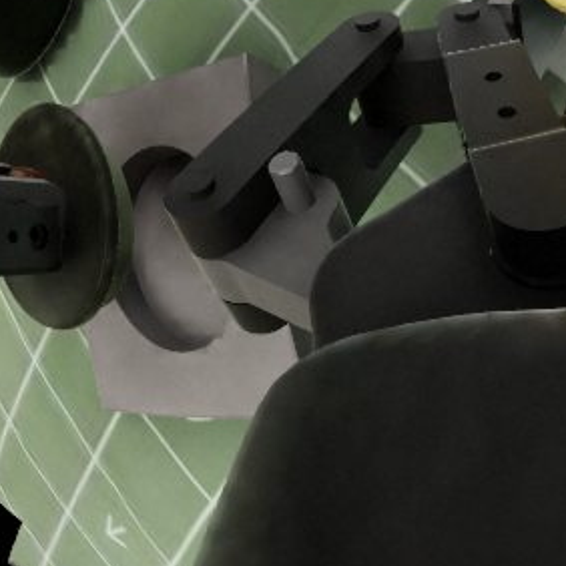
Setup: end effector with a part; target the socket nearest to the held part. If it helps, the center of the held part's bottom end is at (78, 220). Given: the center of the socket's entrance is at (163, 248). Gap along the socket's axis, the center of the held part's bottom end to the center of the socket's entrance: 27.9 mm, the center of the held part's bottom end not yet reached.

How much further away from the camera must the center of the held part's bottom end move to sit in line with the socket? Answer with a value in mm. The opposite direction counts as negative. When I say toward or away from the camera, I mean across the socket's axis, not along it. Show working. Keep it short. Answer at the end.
Leading end at (78, 220), socket at (163, 248)
Gap along the axis ≈ 27.9 mm
Pushed straight in, it lands at (144, 228)
Its miss has a component of 17.8 px further from the camera
Scale that way ≈ 2.12 px/mm
Offset = 17.8 / 2.12 = 8.4 mm
Answer: -8.4
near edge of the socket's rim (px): (238, 253)
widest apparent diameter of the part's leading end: 179 px
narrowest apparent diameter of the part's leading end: 102 px
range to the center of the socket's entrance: 21.6 cm
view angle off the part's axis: 50°
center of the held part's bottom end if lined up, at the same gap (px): (96, 243)
